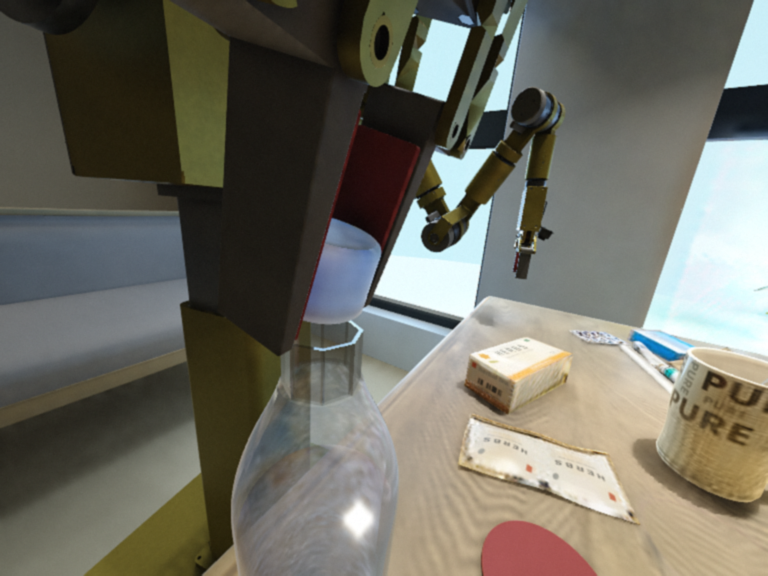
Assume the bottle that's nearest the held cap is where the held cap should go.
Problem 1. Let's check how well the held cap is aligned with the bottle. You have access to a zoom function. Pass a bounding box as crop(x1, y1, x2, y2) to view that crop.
crop(200, 180, 380, 360)
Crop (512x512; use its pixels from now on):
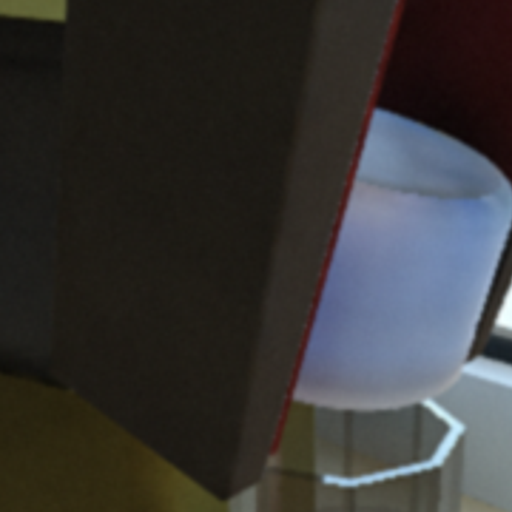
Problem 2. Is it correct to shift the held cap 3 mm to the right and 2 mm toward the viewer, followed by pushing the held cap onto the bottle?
Not yet. Tilt the held cap's top 13° to the left and 12° away from the viewer, pivoting on its leading end. Then make that move, and guide it straight on.
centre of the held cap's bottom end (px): (325, 330)
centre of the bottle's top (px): (349, 428)
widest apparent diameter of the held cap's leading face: 294 px
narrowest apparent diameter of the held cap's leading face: 143 px
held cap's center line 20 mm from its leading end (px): (371, 165)
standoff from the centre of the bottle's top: 11 mm
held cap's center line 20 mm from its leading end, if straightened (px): (328, 149)
